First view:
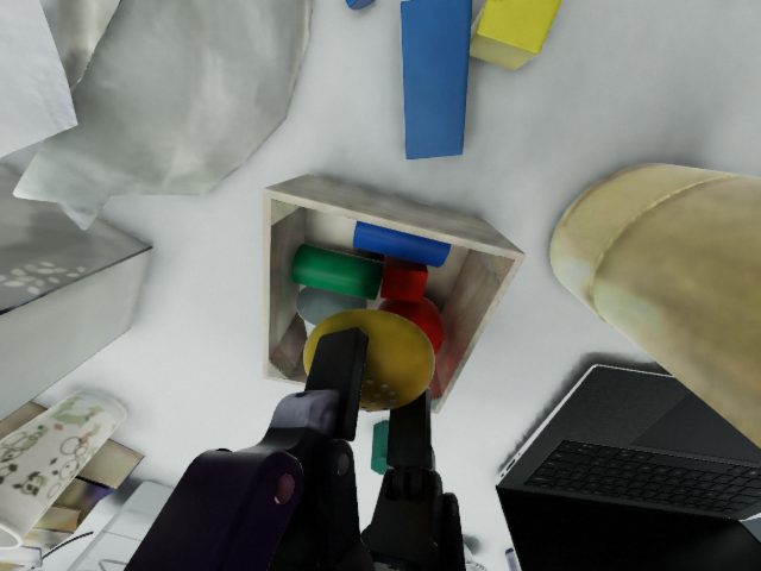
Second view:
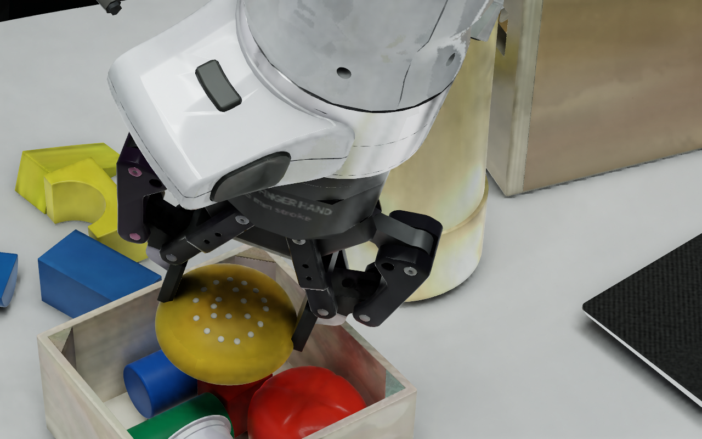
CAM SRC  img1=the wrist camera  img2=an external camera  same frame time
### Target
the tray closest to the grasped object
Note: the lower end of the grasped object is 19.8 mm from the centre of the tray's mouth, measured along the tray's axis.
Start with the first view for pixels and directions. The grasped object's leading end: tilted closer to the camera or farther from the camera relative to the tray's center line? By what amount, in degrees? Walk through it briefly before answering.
If it were straight, the grasped object would be seen about 45° from end-on
It's seen about 53° from end-on
Its tail end leans 53 - 45 = 8° farther from the camera, so its leading end points closer to the camera
Answer: Closer, 8 deg

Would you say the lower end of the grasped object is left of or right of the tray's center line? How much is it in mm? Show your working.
Leading end at (370, 352), tray at (371, 328)
Gap along the axis ≈ 19.8 mm
Pushed straight in, it lands at (372, 328)
Its miss has a component of 1.4 px right
Scale that way ≈ 1.68 px/mm
Offset = 1.4 / 1.68 = 0.8 mm
Answer: Right, 0.8 mm
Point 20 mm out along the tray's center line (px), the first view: (368, 352)
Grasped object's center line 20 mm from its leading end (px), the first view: (365, 388)
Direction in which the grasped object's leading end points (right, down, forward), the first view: [0.07, -0.61, 0.79]
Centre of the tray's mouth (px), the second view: (224, 362)
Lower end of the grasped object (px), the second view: (225, 331)
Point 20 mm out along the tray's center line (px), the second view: (224, 331)
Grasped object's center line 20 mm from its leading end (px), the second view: (229, 303)
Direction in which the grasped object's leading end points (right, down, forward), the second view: [-0.12, 0.68, 0.73]
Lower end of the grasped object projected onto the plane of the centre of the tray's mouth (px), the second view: (226, 362)

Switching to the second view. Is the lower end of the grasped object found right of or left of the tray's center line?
Right

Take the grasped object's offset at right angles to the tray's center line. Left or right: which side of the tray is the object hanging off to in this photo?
right
